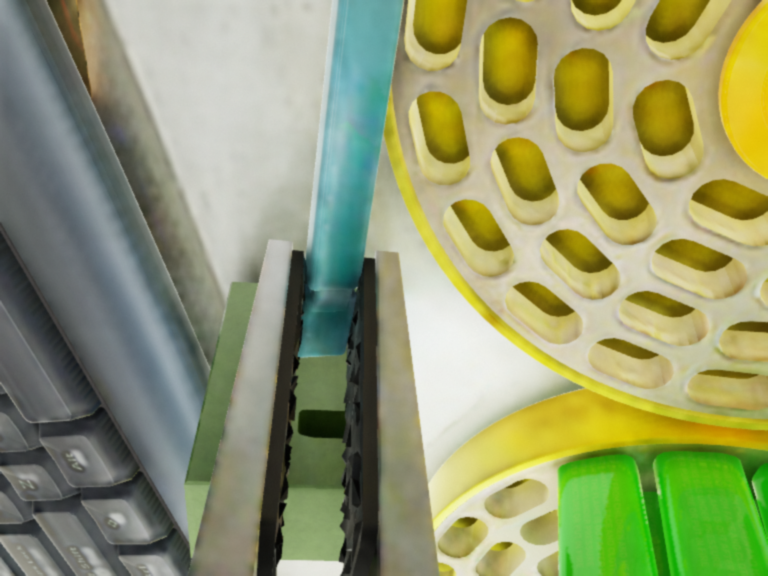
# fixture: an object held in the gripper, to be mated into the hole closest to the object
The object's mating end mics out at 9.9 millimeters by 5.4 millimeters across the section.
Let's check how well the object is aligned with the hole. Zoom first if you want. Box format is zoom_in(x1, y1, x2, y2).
zoom_in(180, 160, 490, 470)
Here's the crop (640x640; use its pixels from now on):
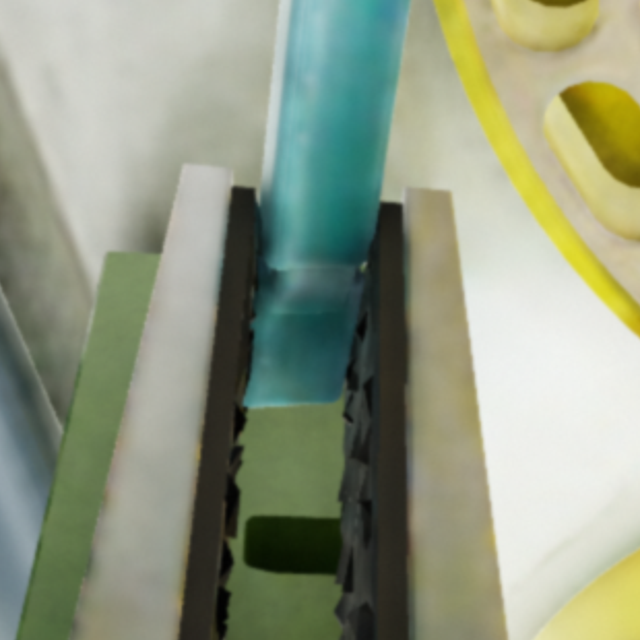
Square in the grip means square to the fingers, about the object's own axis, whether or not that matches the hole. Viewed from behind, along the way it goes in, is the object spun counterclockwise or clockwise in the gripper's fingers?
counterclockwise
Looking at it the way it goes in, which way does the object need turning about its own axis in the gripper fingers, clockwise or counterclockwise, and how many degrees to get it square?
12.5° clockwise
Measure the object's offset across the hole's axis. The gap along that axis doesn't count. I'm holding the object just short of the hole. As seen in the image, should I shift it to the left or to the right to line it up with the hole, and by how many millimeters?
To the right, 3 mm
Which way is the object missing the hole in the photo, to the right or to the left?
It's missing it to the left.
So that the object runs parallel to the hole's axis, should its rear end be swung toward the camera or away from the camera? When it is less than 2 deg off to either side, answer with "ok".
ok
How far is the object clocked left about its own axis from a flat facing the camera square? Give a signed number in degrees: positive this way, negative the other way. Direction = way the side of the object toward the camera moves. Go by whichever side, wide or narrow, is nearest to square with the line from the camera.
-15.3
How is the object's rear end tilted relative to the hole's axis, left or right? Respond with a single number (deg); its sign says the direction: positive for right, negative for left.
3.5
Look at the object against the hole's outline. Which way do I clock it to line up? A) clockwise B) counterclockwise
A
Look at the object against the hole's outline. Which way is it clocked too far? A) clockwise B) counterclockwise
B
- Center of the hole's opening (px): (306, 544)
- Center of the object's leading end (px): (285, 392)
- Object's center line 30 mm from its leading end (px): (325, 98)
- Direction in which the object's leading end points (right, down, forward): [-0.16, 0.82, 0.55]
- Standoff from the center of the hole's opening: 19 mm
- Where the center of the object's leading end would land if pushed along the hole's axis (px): (276, 544)
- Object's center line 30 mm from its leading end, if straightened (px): (301, 98)
